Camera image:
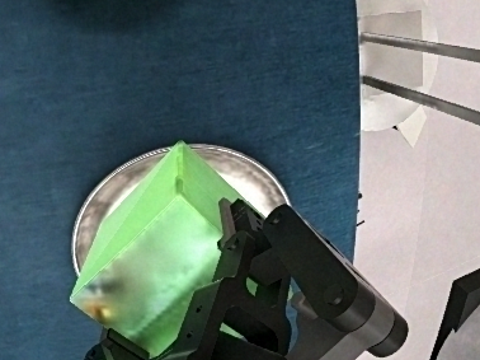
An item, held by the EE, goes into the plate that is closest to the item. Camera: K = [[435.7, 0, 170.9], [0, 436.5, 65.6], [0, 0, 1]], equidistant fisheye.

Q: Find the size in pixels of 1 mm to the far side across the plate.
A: 1.3
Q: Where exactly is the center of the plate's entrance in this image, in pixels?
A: (187, 251)
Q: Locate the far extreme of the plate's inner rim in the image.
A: (211, 325)
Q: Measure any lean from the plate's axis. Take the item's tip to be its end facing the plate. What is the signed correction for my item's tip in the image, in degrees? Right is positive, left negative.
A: -7.8°
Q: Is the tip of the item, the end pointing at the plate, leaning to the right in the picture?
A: Yes
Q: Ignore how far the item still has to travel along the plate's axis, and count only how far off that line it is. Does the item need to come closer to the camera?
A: No.
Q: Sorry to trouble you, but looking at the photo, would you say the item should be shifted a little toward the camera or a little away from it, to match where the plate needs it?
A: away
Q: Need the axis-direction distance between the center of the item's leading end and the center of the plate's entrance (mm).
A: 16.3
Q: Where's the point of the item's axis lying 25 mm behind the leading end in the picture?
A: (185, 247)
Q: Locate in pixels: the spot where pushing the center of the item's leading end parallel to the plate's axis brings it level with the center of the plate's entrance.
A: (180, 209)
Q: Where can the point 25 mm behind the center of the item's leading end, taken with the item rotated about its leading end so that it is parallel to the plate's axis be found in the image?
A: (192, 246)
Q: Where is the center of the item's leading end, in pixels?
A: (184, 222)
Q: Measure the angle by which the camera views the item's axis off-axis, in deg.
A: 29.0
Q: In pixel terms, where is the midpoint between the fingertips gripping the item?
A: (181, 262)
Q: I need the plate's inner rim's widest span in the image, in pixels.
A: 218
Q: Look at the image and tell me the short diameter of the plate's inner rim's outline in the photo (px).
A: 178
